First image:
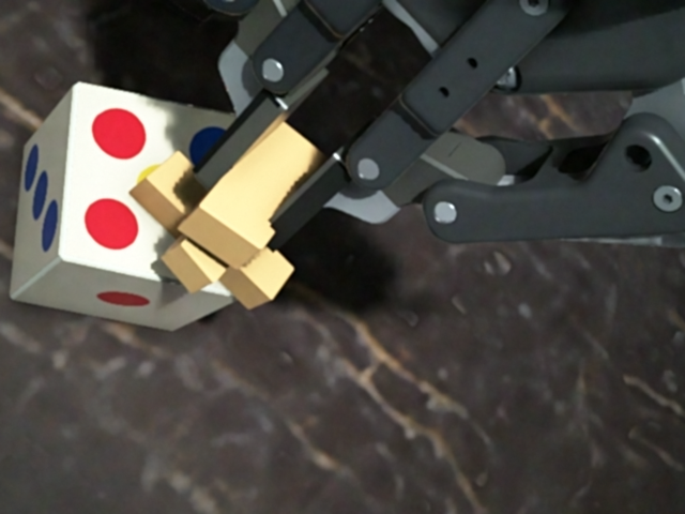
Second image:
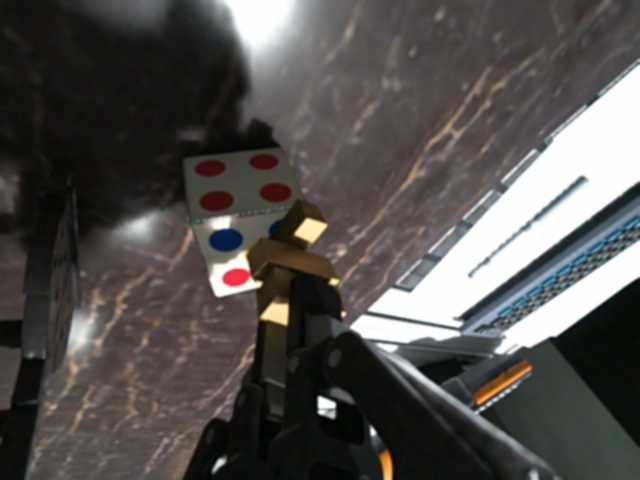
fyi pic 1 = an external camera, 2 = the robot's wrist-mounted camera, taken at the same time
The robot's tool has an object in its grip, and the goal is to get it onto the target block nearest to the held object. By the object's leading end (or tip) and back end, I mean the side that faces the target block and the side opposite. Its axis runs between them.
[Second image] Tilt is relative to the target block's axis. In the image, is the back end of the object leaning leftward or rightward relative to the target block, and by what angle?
Leftward, 7°
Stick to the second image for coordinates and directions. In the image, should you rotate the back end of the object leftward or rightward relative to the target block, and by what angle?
Rightward, 7°
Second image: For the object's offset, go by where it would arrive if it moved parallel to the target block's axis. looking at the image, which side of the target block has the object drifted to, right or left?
left
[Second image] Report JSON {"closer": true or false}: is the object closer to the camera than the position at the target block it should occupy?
{"closer": false}
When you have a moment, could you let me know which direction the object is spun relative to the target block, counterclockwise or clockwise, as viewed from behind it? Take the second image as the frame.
Counterclockwise
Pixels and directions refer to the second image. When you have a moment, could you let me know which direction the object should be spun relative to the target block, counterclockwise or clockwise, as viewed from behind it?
Clockwise
